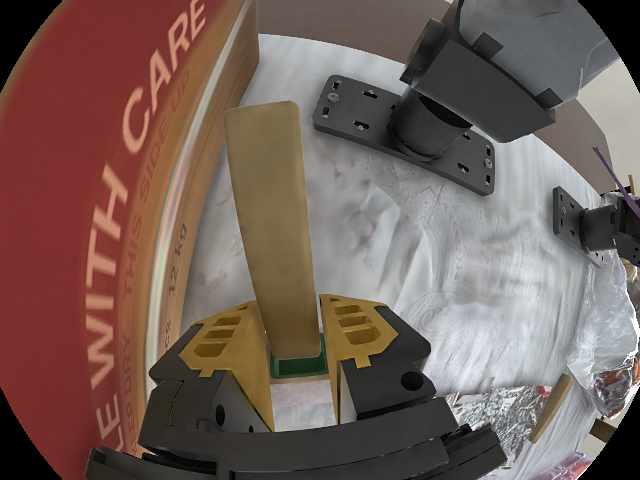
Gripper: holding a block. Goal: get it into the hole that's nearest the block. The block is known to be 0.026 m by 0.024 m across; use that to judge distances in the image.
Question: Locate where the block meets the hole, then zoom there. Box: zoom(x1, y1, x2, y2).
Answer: zoom(120, 140, 380, 400)
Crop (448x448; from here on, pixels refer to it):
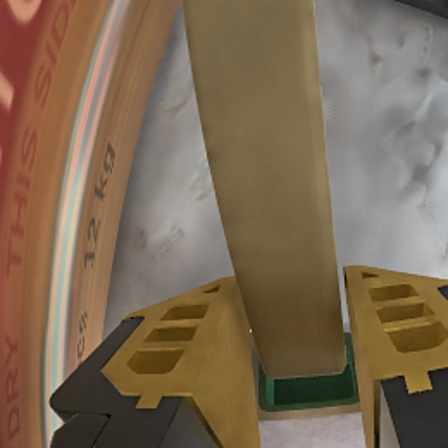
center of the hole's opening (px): (308, 369)
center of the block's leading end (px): (305, 351)
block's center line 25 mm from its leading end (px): (294, 296)
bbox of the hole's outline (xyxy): [265, 336, 357, 405]
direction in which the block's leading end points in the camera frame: [0.07, 0.90, 0.42]

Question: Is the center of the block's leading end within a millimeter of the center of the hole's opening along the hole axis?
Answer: no
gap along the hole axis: 5.1 mm
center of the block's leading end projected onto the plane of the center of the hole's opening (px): (307, 361)
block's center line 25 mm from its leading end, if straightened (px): (295, 297)

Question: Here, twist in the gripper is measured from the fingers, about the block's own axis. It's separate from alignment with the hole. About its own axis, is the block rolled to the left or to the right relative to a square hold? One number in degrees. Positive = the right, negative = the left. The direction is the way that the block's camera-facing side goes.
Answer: -2

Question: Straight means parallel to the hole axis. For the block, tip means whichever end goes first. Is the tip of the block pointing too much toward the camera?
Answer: Yes

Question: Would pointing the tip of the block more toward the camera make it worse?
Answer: Yes

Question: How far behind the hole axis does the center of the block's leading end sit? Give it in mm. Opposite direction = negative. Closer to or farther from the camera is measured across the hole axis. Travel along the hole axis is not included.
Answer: 3.9

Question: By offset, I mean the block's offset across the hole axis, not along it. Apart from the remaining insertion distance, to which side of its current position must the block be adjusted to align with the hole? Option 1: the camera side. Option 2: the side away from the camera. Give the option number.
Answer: 1

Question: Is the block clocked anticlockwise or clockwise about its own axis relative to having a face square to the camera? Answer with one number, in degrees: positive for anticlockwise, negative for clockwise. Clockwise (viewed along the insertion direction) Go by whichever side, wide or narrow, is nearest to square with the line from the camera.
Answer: -7

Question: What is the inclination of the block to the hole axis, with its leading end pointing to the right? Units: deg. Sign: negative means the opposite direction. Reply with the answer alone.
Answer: 0
